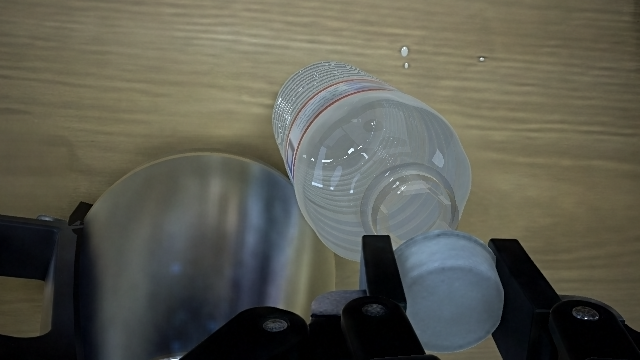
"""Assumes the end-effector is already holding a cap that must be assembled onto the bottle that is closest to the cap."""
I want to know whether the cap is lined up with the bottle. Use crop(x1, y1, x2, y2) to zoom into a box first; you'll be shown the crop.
crop(340, 130, 570, 360)
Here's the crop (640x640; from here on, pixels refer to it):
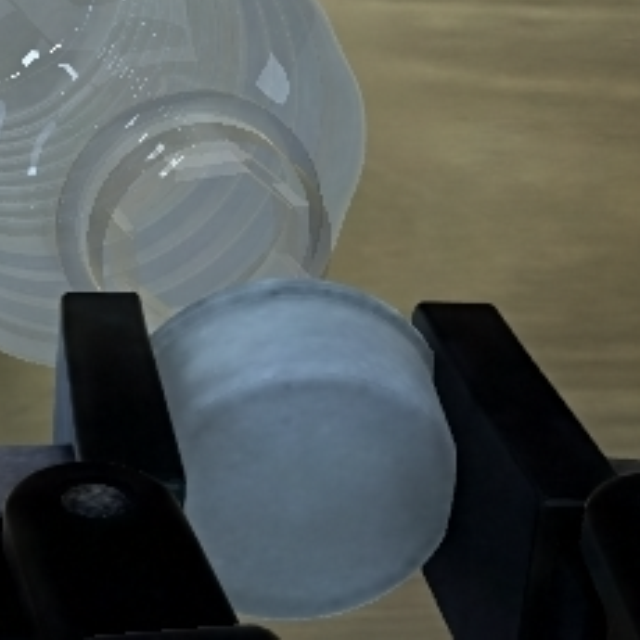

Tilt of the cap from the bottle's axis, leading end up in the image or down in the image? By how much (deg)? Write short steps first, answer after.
Leading end at (277, 415)
10 mm back along its center line: (296, 487)
If it were straight, that would be at (314, 464)
The difference has a component of 24.4 px down in the image
At about 11.11 px/mm, that's 24.4 / 11.11 = 2.2 mm
Its rear end leans asin(2.2 / 10) = 13° that way, so its leading end points up in the image
=> Up, 13 degrees

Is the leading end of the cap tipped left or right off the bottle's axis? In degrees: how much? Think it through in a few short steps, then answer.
Leading end at (277, 415)
10 mm back along its center line: (296, 487)
If it were straight, that would be at (314, 464)
The difference has a component of 15.0 px left
At about 11.69 px/mm, that's 15.0 / 11.69 = 1.3 mm
Its rear end leans asin(1.3 / 10) = 7° that way, so its leading end points right
=> Right, 7 degrees

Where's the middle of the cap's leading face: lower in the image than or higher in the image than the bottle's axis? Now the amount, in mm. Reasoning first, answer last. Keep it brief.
Leading end at (277, 415), bottle at (218, 255)
Gap along the axis ≈ 36.6 mm
Pushed straight on, it lands at (172, 278)
Its miss has a component of 20.8 px down in the image
Scale that way ≈ 8.9 px/mm
Offset = 20.8 / 8.9 = 2.3 mm
=> Lower, 2.3 mm
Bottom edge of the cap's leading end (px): (263, 544)
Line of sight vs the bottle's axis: 25 degrees
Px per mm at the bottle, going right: 9.1
